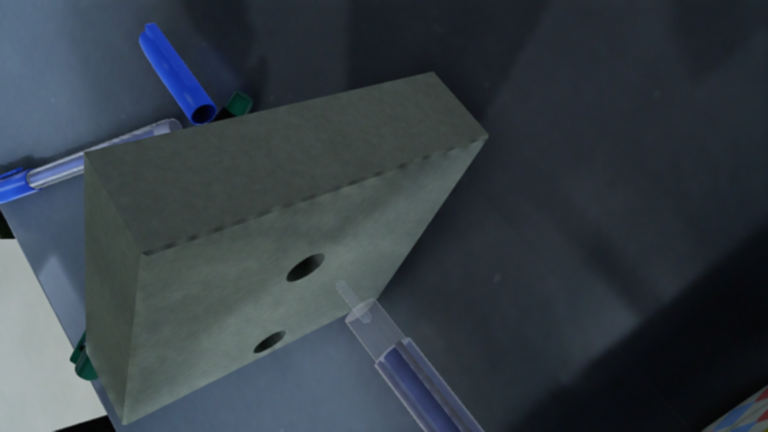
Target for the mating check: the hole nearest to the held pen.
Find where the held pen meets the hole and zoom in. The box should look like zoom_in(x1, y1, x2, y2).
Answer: zoom_in(240, 172, 500, 432)
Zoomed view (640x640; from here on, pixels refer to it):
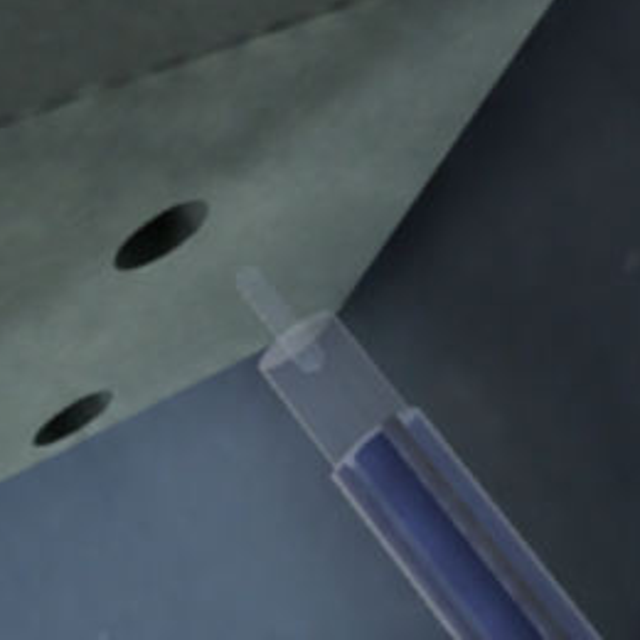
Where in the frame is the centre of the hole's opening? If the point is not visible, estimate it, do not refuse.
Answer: x=162, y=235
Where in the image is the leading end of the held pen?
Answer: x=242, y=270
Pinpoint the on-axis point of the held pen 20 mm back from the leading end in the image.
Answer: x=386, y=456
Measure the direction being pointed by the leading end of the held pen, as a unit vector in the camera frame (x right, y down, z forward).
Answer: [-0.61, -0.71, 0.35]
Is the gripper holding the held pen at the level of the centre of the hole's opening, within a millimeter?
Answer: no
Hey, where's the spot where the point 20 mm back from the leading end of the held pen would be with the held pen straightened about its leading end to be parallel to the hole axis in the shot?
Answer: x=377, y=465
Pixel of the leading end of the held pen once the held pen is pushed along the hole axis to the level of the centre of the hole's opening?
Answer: x=176, y=175
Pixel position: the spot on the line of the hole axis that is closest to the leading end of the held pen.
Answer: x=223, y=325
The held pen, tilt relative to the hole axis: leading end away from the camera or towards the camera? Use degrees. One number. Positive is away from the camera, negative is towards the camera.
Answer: 1
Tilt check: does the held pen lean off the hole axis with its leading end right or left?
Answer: left
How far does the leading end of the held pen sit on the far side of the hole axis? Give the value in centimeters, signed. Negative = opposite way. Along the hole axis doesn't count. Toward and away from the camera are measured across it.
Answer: -1.07
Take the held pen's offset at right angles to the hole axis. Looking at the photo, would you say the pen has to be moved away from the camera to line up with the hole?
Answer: Yes
